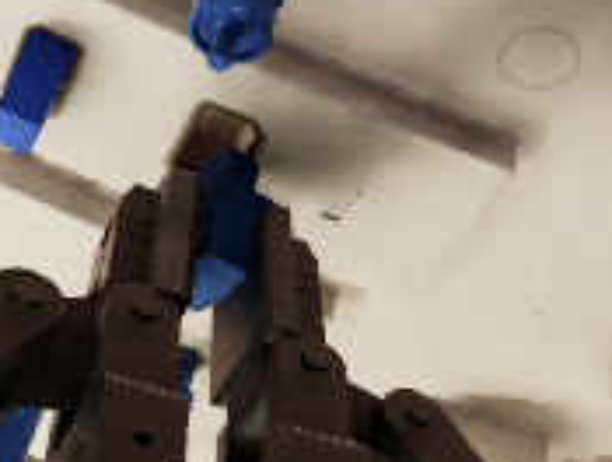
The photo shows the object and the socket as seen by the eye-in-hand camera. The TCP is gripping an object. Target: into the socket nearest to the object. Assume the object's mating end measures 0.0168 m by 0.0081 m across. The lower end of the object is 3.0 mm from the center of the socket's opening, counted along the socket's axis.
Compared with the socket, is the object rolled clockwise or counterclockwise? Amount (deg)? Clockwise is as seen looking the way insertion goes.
clockwise, 14°
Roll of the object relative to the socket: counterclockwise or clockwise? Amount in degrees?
clockwise, 14°
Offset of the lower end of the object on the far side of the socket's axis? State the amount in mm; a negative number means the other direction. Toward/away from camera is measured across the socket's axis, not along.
2.8
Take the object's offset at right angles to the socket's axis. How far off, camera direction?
2.8 mm too far from the camera.
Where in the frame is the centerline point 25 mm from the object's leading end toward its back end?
(202, 281)
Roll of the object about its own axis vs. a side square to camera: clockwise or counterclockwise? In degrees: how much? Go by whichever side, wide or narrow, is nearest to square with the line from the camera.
clockwise, 29°
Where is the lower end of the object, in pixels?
(224, 171)
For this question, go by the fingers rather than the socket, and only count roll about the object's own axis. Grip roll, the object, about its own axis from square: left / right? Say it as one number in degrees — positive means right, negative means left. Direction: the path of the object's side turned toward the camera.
14
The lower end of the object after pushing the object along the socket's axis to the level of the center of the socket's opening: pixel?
(227, 160)
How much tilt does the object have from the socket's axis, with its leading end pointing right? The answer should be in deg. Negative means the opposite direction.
-4
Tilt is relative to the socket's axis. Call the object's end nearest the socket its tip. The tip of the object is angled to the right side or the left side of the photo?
It is angled to the left side.
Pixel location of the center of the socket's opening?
(216, 147)
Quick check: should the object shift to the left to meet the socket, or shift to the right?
It should shift to the left.
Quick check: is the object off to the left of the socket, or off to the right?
It's off to the right.
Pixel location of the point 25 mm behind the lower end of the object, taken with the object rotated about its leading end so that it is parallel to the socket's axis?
(196, 272)
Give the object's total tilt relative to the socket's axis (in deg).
7°
